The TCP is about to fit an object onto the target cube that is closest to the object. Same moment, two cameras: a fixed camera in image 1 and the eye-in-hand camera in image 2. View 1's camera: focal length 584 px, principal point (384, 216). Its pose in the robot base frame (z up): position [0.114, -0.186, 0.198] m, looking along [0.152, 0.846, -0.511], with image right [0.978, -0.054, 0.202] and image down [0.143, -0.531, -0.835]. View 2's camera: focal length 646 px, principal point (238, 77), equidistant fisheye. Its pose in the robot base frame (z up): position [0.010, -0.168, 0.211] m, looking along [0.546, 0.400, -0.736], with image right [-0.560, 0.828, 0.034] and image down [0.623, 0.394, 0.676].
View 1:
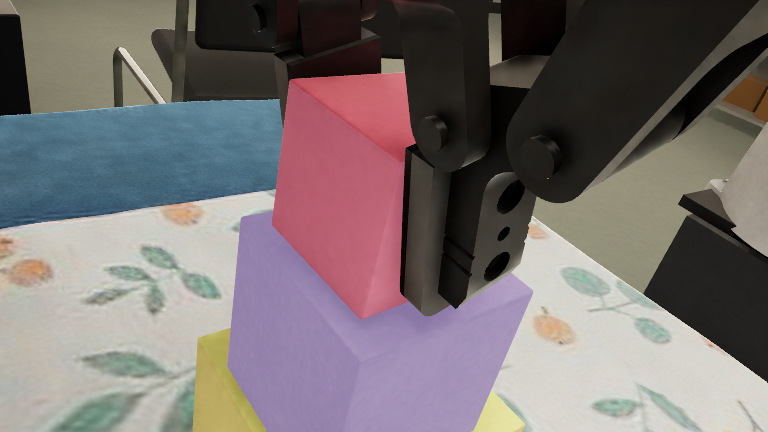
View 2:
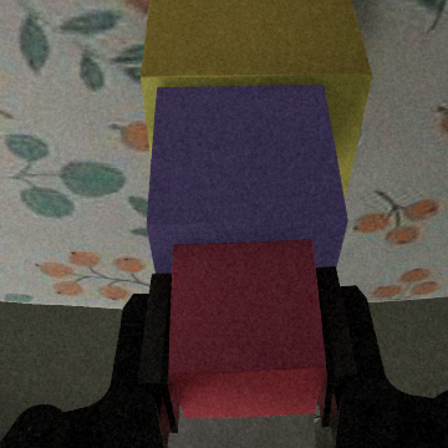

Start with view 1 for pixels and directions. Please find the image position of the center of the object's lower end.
(376, 249)
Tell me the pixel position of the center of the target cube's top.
(386, 253)
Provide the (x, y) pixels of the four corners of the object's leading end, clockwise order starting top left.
(270, 225), (387, 197), (481, 274), (360, 321)
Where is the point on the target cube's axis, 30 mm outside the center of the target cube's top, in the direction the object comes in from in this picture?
(416, 136)
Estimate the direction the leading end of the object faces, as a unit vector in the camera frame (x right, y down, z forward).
[-0.20, 0.83, 0.52]
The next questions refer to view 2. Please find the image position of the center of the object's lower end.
(244, 276)
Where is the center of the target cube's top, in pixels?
(246, 275)
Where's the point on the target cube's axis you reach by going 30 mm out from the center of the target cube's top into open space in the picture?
(251, 376)
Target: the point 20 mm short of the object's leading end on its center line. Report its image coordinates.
(246, 343)
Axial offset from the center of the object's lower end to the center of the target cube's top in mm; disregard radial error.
3 mm
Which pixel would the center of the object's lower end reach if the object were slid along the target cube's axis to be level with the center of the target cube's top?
(243, 267)
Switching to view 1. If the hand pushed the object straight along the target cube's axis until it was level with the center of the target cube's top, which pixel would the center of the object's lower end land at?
(373, 259)
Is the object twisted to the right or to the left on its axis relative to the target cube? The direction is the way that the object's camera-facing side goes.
right
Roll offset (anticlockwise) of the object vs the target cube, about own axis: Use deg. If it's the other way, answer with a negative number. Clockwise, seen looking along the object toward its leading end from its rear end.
2
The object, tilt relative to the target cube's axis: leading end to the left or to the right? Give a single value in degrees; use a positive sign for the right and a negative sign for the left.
0
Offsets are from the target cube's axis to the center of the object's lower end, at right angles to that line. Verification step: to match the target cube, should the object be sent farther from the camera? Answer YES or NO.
YES
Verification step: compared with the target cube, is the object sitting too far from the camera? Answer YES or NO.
NO
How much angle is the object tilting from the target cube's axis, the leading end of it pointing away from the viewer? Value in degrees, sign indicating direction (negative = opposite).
0
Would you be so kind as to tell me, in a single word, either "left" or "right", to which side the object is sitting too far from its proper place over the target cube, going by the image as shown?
left
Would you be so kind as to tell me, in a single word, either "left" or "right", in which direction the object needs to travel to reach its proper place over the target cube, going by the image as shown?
right
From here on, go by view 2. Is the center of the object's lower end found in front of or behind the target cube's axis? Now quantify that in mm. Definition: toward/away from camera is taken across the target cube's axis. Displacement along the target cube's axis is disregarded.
4 mm in front
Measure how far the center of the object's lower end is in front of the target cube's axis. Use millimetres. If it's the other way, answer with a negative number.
4
